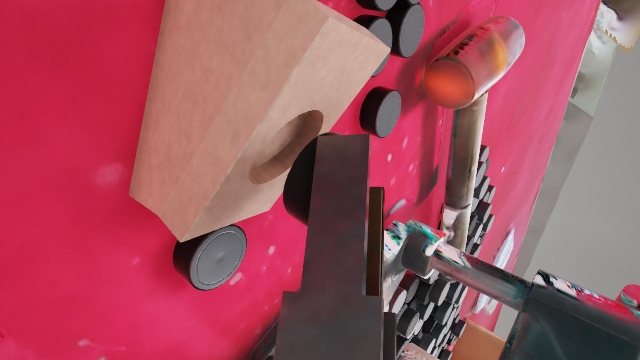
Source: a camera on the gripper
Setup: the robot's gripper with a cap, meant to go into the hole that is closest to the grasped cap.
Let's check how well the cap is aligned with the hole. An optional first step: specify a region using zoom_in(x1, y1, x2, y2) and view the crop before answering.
zoom_in(190, 60, 370, 240)
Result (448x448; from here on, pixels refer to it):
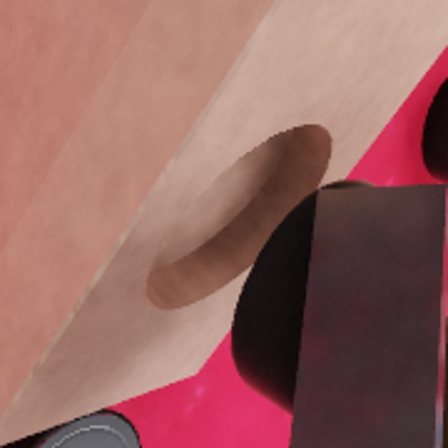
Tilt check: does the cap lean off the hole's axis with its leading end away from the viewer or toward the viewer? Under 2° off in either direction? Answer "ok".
away
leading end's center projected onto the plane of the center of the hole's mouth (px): (242, 220)
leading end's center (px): (305, 283)
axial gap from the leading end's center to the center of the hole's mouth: 13.8 mm
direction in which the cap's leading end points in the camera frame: [-0.79, -0.45, 0.42]
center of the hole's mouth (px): (242, 221)
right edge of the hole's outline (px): (330, 133)
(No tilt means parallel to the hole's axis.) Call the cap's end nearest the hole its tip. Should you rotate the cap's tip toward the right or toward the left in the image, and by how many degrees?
Toward the right, 14°
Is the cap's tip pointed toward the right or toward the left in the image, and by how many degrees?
Toward the left, 14°
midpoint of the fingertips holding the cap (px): (412, 271)
